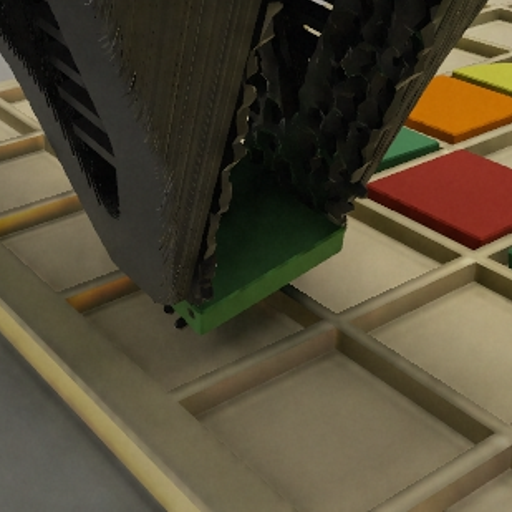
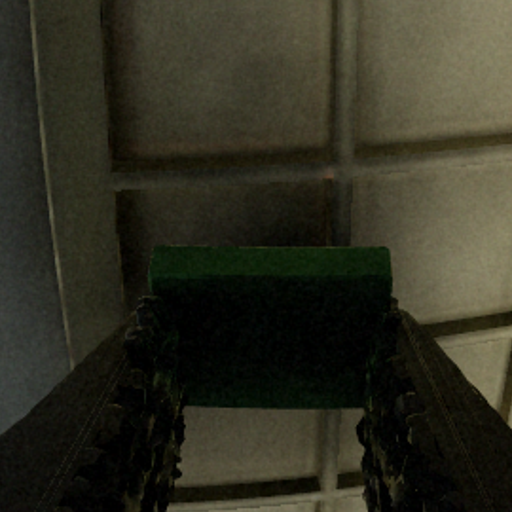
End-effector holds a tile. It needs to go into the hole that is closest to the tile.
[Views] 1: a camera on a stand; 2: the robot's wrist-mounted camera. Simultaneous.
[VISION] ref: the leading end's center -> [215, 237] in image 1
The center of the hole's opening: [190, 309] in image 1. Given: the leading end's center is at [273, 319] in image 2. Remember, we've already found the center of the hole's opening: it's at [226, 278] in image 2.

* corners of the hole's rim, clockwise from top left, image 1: [61, 299], [209, 244], [326, 320], [165, 392]
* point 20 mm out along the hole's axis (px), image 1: [187, 185]
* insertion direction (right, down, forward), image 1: [0.04, 0.93, 0.37]
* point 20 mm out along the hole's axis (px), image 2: [239, 375]
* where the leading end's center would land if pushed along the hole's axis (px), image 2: [264, 274]
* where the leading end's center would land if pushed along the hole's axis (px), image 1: [216, 297]

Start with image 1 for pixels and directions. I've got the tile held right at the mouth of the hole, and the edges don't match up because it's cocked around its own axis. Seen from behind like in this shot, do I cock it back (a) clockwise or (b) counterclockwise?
a

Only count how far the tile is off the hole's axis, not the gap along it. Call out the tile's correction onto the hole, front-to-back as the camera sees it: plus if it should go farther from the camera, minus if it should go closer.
-3 mm

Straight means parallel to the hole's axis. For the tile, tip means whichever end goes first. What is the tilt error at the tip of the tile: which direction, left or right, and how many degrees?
Left, 2°

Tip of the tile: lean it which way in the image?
Right

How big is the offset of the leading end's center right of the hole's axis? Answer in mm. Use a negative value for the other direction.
4

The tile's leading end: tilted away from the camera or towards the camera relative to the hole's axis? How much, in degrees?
18° away

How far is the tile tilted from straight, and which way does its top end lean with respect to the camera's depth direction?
18 degrees, top end toward the camera

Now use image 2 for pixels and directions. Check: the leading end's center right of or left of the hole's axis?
right

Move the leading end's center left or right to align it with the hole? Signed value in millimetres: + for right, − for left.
-5
